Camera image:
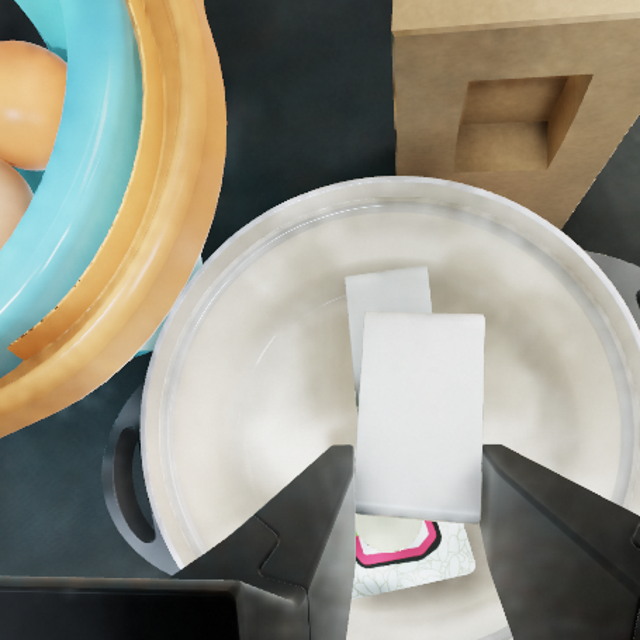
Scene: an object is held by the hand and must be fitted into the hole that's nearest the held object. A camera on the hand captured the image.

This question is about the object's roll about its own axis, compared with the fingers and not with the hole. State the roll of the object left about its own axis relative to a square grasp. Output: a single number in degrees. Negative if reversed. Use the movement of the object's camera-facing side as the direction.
3
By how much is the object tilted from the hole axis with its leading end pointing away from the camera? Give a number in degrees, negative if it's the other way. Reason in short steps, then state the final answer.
If it were straight, the object would be seen about 79° from end-on
It's seen about 73° from end-on
Its rear end leans 79 - 73 = 6° closer to the camera, so its leading end points farther from the camera
=> 6
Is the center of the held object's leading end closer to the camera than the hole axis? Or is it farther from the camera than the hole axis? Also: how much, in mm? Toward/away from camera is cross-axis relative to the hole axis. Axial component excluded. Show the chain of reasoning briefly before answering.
Leading end at [418, 338], hole at [512, 131]
Gap along the axis ≈ 47.1 mm
Pushed straight in, it lands at [427, 123]
Its miss has a component of 15.1 px closer to the camera
Scale that way ≈ 2.45 px/mm
Offset = 15.1 / 2.45 = 6.2 mm
=> 6.2 mm closer
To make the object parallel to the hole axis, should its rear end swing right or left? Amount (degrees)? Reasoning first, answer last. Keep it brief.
Leading end at [418, 338]
30 mm back along its center line: [412, 484]
If it were straight, that would be at [412, 484]
The difference has a component of 0.6 px right
At about 5.1 px/mm, that's 0.6 / 5.1 = 0.1 mm
Its rear end leans asin(0.1 / 30) = 0° that way
=> 0 degrees
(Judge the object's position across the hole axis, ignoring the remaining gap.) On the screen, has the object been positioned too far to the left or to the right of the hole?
It has been positioned too far to the left.
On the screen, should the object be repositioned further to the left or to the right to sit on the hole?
It should be repositioned further to the right.
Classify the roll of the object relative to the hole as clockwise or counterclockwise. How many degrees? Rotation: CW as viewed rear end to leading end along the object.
2 degrees clockwise
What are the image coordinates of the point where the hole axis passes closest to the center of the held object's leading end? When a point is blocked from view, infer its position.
[507, 345]
